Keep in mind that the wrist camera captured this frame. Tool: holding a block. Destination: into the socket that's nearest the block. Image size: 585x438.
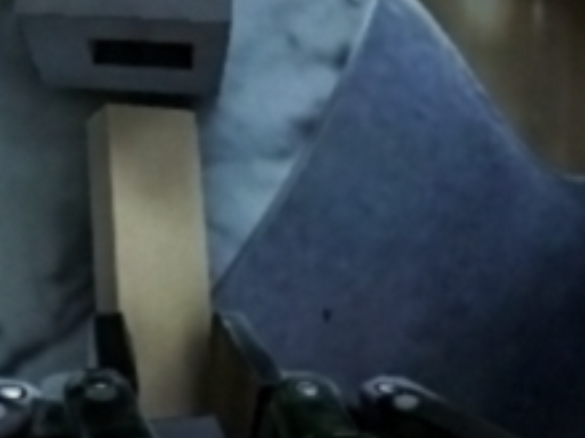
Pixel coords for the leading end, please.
(140, 115)

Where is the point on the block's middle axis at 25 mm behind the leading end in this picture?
(147, 211)

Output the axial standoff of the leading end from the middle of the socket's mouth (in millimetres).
13.6

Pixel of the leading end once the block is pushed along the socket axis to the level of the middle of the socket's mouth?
(143, 66)

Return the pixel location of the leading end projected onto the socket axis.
(137, 104)

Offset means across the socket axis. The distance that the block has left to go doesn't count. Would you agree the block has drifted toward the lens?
No

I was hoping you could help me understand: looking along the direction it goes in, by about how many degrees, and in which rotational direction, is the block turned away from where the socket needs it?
26° clockwise

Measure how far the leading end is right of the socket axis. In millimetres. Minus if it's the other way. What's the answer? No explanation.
0.8

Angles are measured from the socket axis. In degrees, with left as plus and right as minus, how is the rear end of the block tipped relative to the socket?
-8°

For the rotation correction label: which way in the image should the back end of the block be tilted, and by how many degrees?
Left, 8°

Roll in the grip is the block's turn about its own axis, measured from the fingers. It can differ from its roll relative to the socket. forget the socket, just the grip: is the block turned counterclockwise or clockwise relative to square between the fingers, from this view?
clockwise

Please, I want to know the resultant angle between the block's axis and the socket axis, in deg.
8
